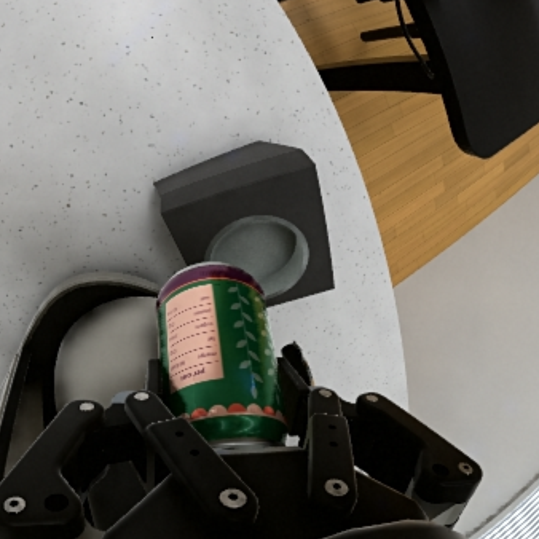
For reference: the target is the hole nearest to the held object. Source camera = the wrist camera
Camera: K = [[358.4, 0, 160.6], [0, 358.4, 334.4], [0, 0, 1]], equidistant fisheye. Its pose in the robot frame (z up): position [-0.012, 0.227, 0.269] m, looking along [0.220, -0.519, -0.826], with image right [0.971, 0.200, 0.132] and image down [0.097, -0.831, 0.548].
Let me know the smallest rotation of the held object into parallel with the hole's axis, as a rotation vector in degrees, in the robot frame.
[-4, -2, -1]
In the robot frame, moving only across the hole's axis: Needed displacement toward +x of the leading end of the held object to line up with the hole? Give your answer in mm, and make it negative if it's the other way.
+33
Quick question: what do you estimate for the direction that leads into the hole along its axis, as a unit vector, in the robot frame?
[0.09, 0.28, -0.96]
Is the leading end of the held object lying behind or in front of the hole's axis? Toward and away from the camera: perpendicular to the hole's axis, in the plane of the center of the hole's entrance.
in front
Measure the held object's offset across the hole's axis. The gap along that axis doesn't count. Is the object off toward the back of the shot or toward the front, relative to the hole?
Toward the front
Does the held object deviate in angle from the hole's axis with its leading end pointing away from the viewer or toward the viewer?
toward
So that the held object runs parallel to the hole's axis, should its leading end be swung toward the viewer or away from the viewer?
away
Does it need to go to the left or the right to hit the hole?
right
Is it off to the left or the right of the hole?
left
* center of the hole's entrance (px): [257, 262]
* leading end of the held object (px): [209, 296]
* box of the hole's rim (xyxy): [209, 220, 303, 297]
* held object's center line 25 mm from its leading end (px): [213, 333]
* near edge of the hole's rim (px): [250, 221]
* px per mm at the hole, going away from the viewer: 1.2
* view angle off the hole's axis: 38.5°
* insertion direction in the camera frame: [0.02, -0.75, 0.67]
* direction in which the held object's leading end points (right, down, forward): [0.00, -0.80, 0.61]
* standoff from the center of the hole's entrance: 37 mm
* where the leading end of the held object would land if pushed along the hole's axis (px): [204, 257]
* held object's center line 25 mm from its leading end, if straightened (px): [213, 330]
